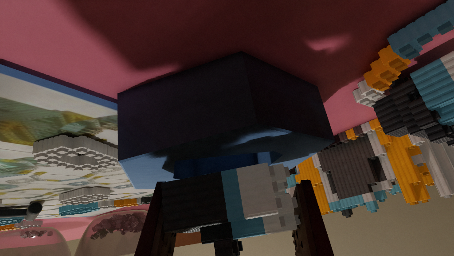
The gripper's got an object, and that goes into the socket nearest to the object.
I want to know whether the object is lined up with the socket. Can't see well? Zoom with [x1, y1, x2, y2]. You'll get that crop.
[130, 16, 370, 256]
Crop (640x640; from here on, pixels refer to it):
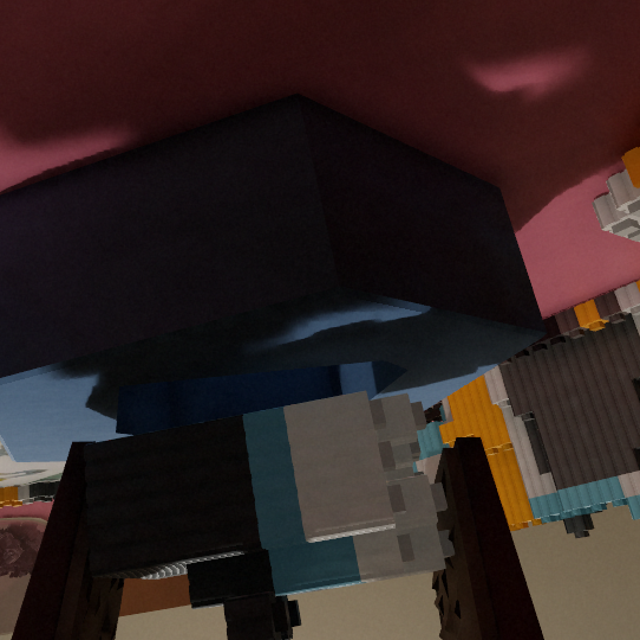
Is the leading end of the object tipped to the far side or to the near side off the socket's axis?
far side
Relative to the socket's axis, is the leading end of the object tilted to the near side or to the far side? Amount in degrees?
1.7° to the far side
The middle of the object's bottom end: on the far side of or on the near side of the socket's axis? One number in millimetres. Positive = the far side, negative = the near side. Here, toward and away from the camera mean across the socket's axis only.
-9.0
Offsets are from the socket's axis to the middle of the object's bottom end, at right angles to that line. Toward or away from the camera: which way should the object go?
Away from the camera
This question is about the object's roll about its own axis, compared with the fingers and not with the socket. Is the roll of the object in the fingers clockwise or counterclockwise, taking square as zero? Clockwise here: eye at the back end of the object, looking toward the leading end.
counterclockwise
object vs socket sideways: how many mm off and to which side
1.8 mm, right
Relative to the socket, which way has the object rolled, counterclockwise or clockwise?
counterclockwise
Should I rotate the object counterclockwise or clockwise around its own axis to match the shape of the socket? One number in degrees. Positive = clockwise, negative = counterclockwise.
+21.4
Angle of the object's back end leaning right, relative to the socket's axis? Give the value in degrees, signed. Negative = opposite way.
-0.5
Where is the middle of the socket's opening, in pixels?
(254, 405)
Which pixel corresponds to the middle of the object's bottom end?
(270, 438)
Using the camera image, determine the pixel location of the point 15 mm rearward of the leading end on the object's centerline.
(286, 536)
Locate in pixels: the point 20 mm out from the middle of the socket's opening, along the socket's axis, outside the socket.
(273, 523)
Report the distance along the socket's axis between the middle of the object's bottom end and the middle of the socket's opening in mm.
7.8 mm
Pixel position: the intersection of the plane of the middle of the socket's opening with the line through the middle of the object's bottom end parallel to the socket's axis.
(263, 391)
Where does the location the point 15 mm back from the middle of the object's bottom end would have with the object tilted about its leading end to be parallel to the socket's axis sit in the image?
(287, 536)
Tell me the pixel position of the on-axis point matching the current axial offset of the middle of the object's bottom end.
(261, 450)
